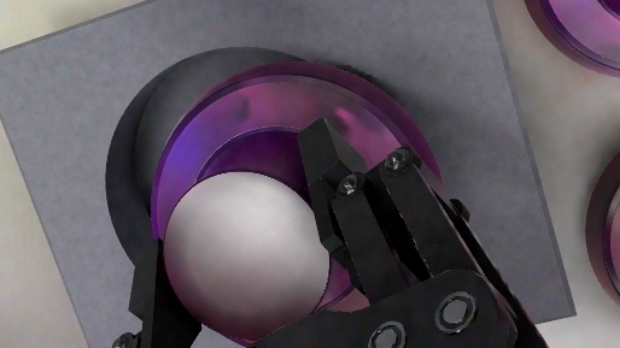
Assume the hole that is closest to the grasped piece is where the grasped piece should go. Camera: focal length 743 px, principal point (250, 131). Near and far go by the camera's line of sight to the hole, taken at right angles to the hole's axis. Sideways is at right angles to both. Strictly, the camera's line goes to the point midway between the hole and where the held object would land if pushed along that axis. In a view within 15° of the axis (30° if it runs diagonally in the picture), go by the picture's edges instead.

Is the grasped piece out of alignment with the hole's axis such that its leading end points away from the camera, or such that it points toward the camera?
Away

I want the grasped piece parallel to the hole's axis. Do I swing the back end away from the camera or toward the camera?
Away

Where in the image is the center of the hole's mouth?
(245, 192)

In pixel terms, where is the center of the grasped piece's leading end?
(292, 210)

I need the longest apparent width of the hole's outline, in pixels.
291

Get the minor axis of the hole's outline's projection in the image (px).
274

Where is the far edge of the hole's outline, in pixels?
(194, 313)

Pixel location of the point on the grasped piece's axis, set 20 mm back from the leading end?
(274, 227)

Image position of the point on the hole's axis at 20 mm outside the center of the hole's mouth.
(232, 215)

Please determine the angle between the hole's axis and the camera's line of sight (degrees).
19.1

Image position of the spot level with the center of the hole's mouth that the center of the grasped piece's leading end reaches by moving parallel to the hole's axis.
(295, 203)
